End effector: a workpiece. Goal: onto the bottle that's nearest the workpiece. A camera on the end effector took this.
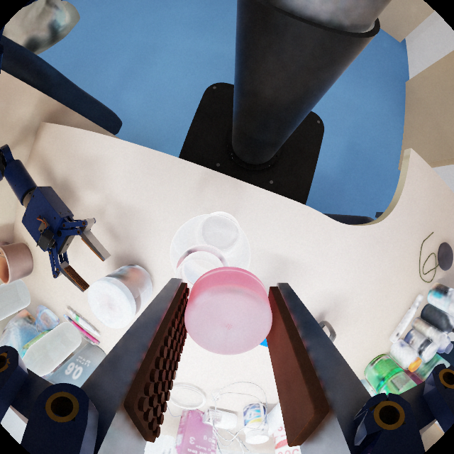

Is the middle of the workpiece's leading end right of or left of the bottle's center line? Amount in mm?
15 mm right

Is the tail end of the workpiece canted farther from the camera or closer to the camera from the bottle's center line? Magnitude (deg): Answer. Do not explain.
4° farther

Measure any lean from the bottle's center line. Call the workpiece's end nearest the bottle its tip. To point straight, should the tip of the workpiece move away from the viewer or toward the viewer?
away

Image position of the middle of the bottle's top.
(198, 281)

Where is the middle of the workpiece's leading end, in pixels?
(228, 302)

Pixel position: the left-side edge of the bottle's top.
(174, 275)

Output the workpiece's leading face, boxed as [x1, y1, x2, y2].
[189, 265, 267, 332]

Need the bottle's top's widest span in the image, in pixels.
50

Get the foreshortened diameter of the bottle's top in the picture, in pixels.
46

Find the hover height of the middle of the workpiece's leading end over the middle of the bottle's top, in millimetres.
24

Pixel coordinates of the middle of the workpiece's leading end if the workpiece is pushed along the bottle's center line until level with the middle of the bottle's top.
(228, 282)
